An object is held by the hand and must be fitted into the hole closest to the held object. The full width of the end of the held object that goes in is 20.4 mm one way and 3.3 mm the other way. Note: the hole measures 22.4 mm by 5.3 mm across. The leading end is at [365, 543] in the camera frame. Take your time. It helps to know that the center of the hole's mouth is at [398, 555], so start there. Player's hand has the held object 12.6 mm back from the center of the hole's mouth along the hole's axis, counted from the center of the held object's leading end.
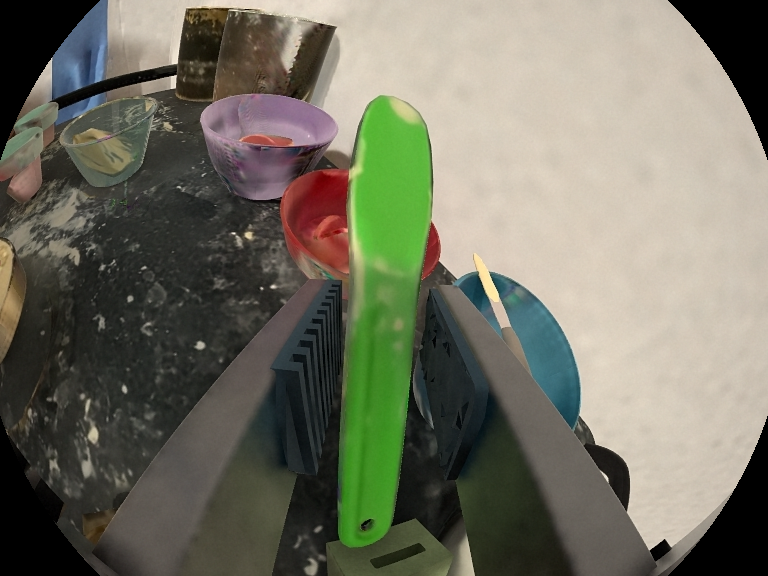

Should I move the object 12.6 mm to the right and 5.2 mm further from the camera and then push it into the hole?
No. Tilt the object's rear end 3° nearer to the camera, pivoting on its leading end. Turn it 5° clockwise, as seen from its rear end. Then make that move, and guide it straight in.
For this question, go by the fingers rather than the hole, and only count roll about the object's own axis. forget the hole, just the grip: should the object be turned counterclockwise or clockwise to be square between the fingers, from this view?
clockwise
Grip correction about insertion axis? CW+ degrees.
+33°
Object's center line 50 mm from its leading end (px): [375, 423]
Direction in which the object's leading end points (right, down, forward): [-0.08, 0.99, -0.09]
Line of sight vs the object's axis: 43°
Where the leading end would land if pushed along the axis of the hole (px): [363, 561]
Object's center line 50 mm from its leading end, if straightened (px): [374, 427]
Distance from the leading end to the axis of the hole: 13.6 mm
